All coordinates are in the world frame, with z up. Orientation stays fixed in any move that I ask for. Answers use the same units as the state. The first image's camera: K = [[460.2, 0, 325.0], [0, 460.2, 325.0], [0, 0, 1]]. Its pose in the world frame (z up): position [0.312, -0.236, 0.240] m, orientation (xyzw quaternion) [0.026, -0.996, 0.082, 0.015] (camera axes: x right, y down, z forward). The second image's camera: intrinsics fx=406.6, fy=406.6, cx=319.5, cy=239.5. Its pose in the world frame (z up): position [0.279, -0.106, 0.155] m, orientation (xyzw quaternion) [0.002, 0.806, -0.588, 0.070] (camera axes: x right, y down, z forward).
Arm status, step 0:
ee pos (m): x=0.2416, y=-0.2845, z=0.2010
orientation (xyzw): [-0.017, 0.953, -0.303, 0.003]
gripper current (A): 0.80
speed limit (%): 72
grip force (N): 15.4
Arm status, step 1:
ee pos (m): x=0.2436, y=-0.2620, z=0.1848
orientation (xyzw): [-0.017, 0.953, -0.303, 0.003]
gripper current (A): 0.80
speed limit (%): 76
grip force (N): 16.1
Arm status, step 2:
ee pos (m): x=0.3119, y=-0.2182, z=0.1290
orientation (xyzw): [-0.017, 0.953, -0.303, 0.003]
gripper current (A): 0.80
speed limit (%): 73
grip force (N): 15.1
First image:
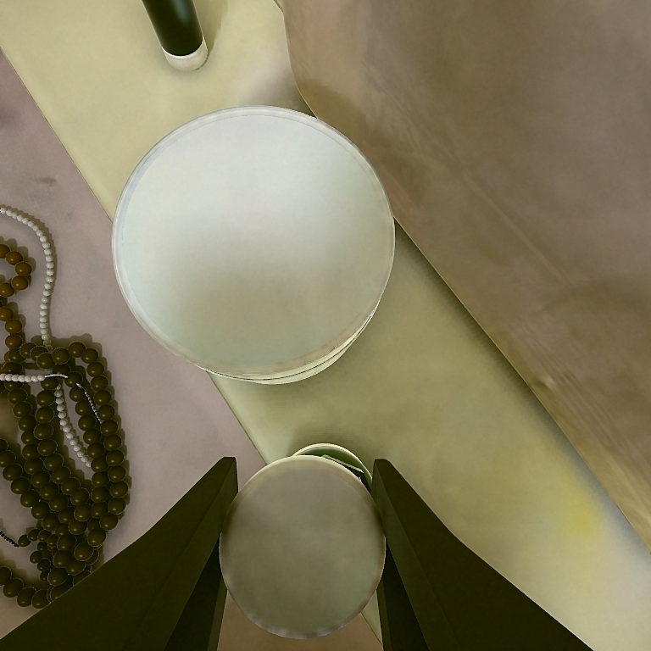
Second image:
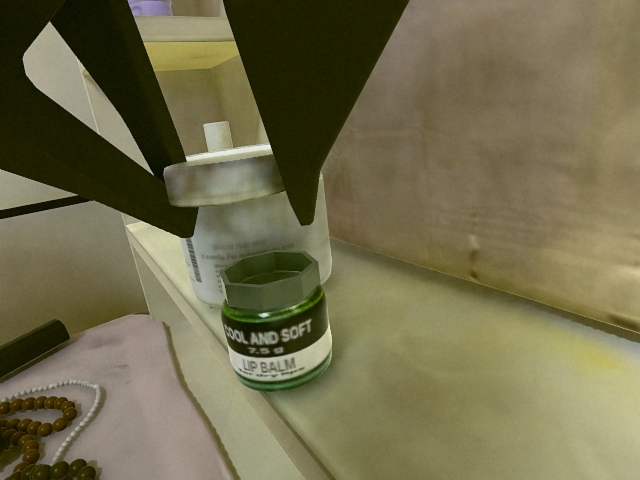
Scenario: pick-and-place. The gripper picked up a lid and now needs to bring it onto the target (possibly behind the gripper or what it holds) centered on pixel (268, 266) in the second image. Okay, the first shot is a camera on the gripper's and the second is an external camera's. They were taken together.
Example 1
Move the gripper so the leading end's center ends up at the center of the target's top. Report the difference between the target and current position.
x=-0.0055, y=0.0001, z=-0.0211
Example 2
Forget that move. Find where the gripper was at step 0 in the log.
x=0.2416, y=-0.2845, z=0.2010
